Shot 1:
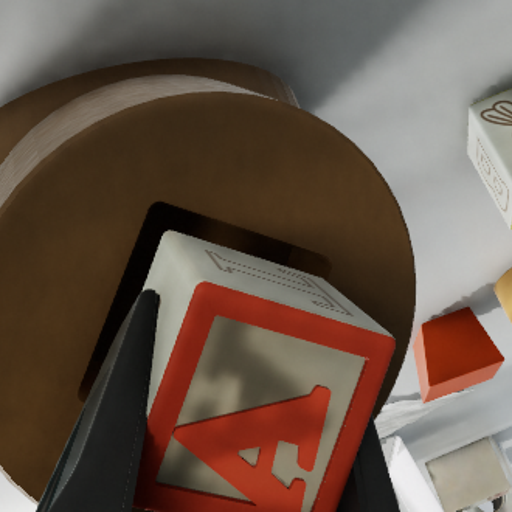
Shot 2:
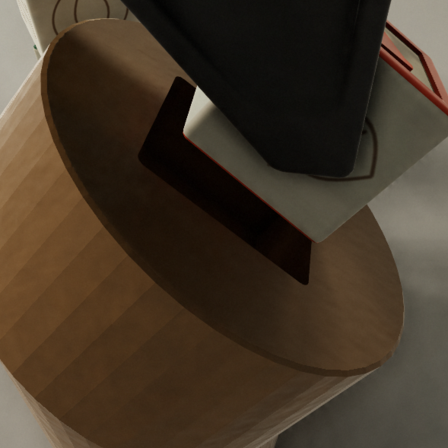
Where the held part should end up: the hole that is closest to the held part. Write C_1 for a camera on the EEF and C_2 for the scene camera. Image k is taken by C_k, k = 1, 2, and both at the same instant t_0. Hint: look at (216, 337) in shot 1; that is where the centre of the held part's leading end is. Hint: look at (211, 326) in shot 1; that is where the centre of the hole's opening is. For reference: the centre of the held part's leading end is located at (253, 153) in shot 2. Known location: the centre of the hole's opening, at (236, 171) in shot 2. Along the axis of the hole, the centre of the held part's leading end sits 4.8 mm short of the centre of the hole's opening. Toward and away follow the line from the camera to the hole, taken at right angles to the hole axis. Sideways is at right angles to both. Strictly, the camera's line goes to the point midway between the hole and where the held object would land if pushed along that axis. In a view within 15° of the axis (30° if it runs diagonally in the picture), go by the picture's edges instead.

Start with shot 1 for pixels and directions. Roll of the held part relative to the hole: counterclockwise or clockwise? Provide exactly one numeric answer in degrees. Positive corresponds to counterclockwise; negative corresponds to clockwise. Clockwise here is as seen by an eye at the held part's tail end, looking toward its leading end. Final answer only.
1
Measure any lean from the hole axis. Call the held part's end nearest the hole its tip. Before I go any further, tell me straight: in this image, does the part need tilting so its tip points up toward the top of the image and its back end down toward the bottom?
Yes
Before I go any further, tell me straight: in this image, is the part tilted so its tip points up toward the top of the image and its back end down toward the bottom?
No
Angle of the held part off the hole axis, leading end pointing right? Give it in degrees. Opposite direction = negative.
3
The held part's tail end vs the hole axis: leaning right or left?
left
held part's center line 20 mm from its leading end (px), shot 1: (246, 386)
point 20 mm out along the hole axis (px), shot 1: (245, 378)
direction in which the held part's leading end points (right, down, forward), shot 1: [-0.29, -0.10, 0.95]
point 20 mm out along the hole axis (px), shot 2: (311, 96)
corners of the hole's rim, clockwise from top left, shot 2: (176, 73), (316, 180), (309, 289), (135, 159)
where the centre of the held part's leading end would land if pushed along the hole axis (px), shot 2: (236, 170)
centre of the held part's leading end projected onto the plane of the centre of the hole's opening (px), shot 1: (209, 326)
